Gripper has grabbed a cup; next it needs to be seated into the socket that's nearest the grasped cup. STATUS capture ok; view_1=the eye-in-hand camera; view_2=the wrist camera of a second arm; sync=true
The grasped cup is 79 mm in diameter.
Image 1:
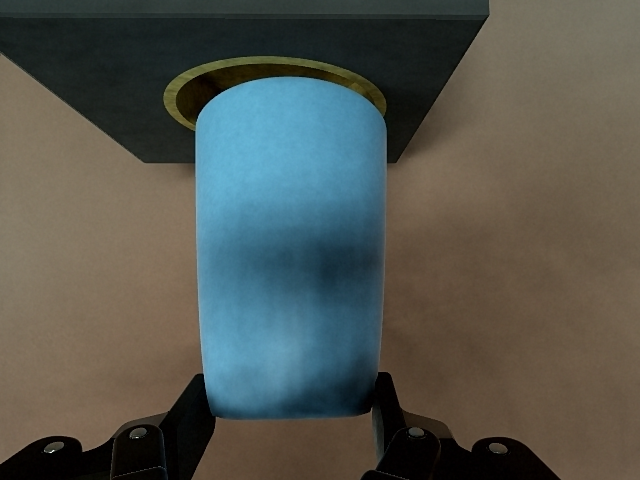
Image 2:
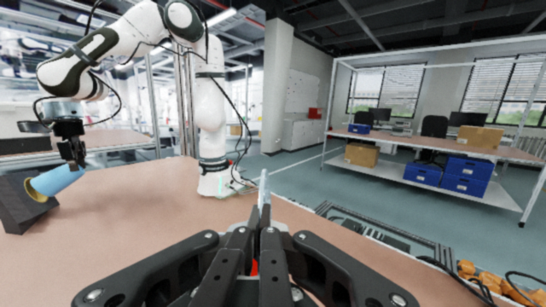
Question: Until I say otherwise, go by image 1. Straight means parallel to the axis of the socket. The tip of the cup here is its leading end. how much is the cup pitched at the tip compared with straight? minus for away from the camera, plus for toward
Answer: -13°

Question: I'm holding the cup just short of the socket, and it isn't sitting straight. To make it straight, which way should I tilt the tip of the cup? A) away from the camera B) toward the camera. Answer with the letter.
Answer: B

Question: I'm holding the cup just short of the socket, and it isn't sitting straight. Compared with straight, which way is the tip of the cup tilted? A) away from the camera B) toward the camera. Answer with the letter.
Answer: A

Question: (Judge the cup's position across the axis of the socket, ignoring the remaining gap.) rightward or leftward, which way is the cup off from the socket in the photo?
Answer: rightward

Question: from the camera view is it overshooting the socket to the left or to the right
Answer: to the right
